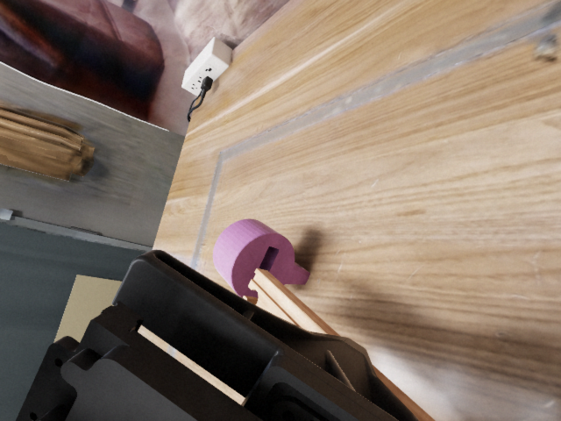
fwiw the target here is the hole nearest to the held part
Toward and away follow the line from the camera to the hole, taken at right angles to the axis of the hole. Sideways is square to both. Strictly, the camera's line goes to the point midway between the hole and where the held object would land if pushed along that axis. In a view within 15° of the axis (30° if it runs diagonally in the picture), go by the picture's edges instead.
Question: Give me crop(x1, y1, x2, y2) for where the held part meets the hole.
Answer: crop(160, 210, 300, 350)
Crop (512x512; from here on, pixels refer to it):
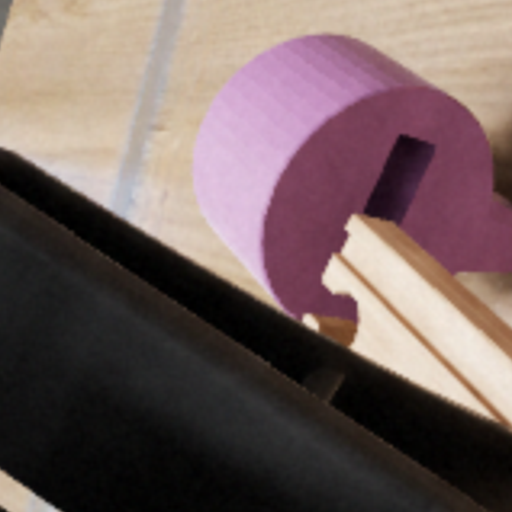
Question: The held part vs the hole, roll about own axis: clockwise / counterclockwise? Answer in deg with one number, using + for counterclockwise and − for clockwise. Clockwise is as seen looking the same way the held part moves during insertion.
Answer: 1
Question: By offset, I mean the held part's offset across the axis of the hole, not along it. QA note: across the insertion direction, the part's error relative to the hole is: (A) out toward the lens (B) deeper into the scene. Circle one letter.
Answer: A
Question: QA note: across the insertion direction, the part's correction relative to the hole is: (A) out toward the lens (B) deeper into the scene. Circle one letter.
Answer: B
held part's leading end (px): [334, 297]
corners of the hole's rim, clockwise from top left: [399, 133], [437, 145], [370, 291], [329, 282]
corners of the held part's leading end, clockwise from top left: [350, 210], [393, 220], [317, 381], [273, 376]
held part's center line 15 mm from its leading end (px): [369, 335]
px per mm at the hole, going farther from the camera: 3.1
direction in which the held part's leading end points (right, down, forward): [-0.54, -0.30, 0.78]
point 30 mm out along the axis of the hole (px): [452, 271]
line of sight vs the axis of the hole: 41 degrees
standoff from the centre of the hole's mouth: 25 mm
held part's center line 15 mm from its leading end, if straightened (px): [368, 334]
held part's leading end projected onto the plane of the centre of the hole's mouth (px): [283, 244]
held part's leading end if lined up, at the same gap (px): [439, 260]
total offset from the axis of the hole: 26 mm
